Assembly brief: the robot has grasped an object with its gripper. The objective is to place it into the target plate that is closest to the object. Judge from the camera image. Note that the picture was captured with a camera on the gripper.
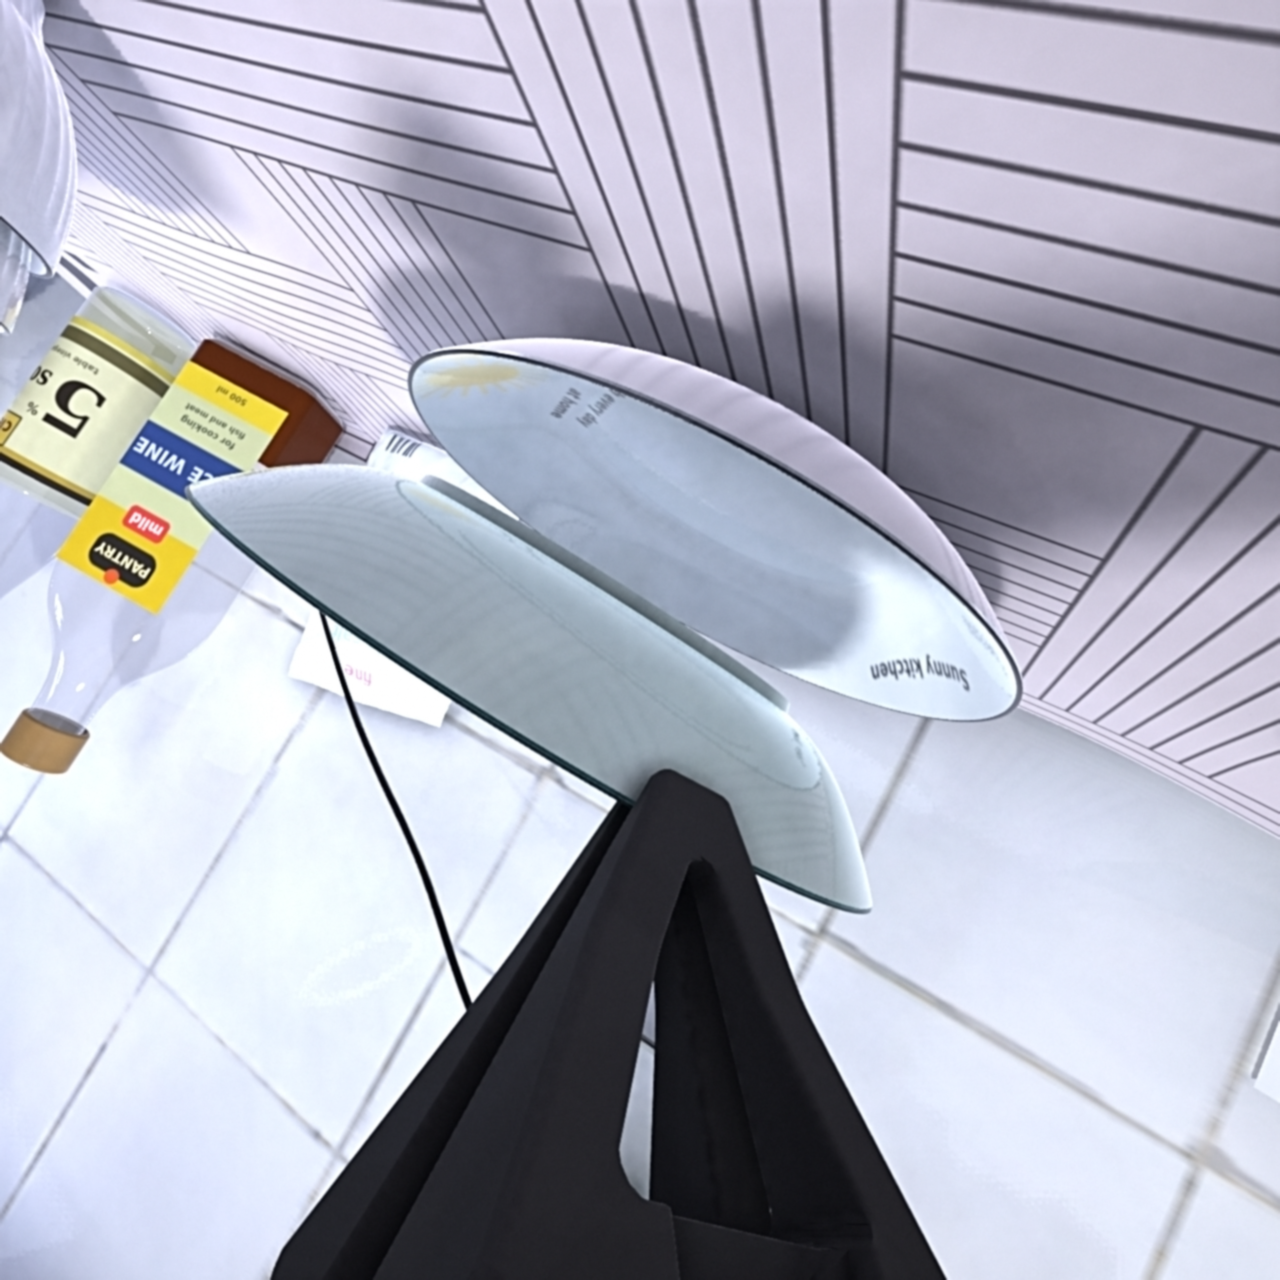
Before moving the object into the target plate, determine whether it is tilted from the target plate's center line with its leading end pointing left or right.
Right

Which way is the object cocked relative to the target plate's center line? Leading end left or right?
Right

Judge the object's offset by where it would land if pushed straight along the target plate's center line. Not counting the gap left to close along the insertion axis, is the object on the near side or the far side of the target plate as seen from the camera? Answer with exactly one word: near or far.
near

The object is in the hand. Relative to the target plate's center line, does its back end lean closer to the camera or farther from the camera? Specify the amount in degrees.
Farther, 6°

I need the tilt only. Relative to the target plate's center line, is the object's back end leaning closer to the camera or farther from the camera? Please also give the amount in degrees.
Farther, 6°
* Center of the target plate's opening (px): [695, 566]
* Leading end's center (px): [609, 593]
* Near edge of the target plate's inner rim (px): [771, 467]
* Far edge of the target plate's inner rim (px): [661, 611]
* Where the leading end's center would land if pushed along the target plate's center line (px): [652, 519]
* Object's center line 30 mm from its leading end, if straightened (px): [555, 689]
